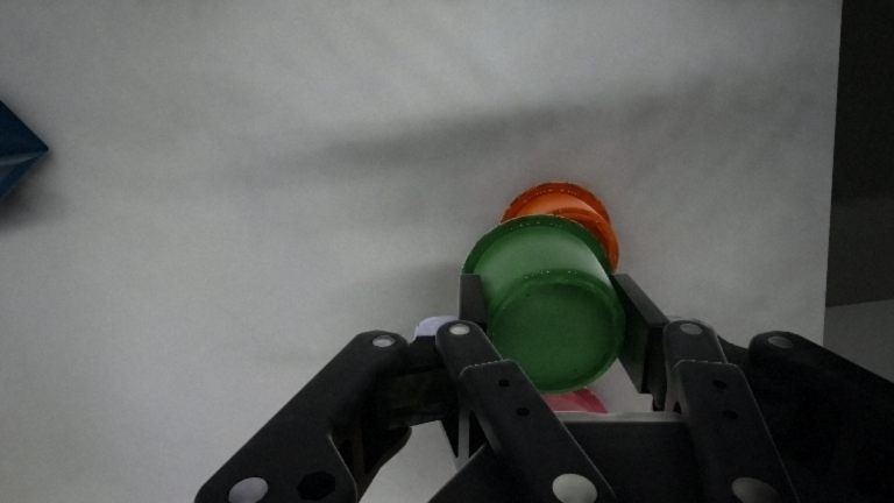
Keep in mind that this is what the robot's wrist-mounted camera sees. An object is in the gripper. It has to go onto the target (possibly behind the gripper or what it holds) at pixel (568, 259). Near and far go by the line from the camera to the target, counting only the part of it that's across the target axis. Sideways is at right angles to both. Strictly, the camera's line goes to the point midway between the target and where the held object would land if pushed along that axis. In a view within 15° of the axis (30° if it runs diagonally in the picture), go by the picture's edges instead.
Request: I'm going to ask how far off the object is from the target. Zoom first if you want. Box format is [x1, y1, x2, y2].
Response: [370, 110, 700, 440]
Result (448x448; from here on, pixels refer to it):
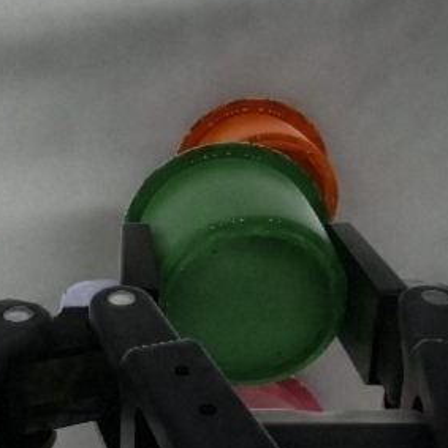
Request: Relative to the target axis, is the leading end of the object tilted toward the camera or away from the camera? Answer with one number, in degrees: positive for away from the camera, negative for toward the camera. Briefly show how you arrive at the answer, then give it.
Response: If it were straight, the object would be seen about 22° from end-on
It's seen about 27° from end-on
Its tail end leans 27 - 22 = 5° away from the camera, so its leading end points toward the camera
Answer: -5
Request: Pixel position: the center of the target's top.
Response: [269, 203]
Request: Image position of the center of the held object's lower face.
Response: [224, 238]
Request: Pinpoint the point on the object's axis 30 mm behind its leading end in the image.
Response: [244, 295]
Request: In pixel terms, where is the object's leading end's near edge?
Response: [178, 152]
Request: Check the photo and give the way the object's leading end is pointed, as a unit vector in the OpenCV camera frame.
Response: [0.01, -0.37, 0.93]
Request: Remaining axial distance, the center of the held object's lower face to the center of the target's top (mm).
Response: 18.5 mm
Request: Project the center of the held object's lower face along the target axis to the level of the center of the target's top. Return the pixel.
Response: [215, 215]
